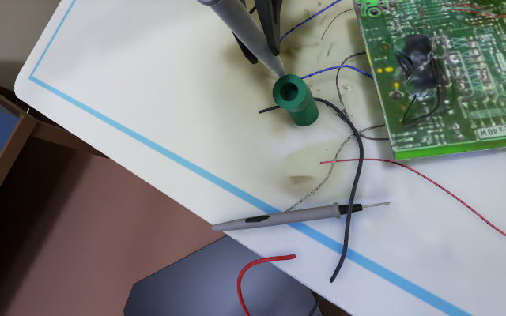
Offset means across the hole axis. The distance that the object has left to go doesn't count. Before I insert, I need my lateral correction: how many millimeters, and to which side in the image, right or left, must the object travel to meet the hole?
4.2 mm, right
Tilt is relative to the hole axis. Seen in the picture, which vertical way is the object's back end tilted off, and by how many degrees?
Up, 2.6°
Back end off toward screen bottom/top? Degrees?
Toward screen top, 2.6°
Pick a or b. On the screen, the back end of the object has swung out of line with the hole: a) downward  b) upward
b
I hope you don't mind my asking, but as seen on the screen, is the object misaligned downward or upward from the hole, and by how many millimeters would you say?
Upward, 13.4 mm
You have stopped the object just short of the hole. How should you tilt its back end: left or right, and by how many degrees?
Left, 1.6°
